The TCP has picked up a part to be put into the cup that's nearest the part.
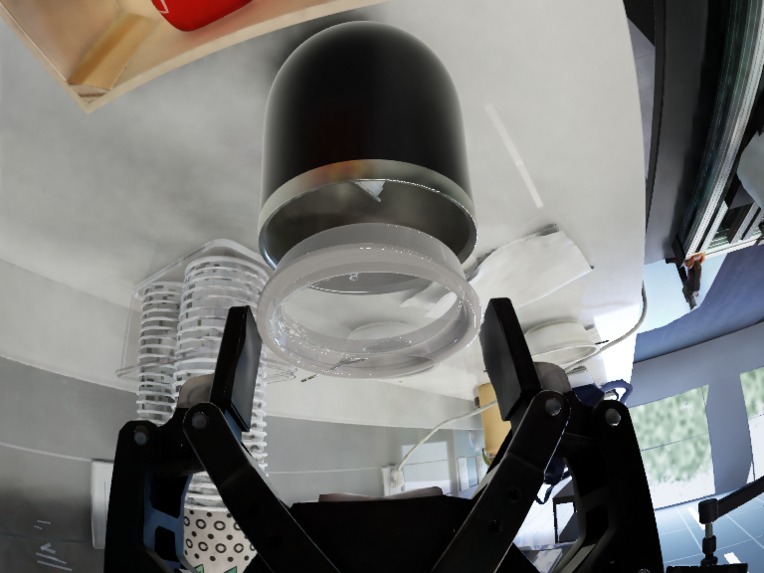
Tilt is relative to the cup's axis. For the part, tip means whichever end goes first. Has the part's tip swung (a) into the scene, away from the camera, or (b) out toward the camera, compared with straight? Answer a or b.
a

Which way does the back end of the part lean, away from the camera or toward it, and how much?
Toward the camera, 12 degrees.

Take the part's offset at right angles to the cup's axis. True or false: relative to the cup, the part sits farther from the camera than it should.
True

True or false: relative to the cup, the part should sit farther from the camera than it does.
False

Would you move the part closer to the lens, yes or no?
Yes
